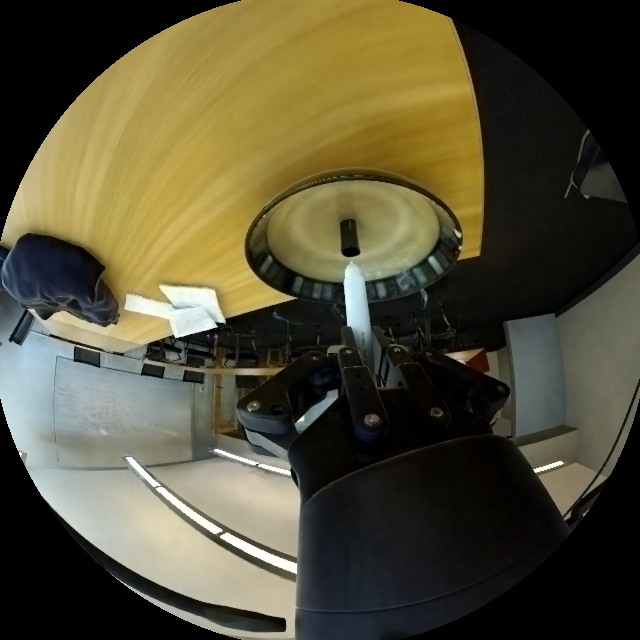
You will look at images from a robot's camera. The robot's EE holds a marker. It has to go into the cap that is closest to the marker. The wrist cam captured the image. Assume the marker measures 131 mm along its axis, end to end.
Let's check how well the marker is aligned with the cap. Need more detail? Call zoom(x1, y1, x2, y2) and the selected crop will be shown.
zoom(310, 220, 410, 320)
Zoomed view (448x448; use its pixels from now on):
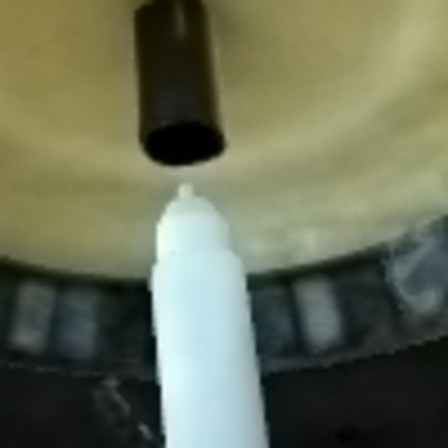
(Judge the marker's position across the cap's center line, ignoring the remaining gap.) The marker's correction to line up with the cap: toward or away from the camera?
Toward
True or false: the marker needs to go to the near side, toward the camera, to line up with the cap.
True
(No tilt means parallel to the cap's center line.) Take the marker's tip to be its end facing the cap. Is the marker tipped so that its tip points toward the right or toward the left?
Its tip points toward the left.
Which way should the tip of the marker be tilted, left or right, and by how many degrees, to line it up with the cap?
Right, 2 degrees
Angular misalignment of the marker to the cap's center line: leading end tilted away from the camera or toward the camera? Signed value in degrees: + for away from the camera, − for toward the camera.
12
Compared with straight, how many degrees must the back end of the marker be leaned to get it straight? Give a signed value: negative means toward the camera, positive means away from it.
+12°
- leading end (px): (185, 187)
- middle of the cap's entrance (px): (182, 143)
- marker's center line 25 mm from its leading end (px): (197, 278)
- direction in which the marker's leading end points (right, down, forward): [-0.01, -0.87, 0.49]
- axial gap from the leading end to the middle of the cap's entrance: 8.4 mm
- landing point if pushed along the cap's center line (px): (182, 154)
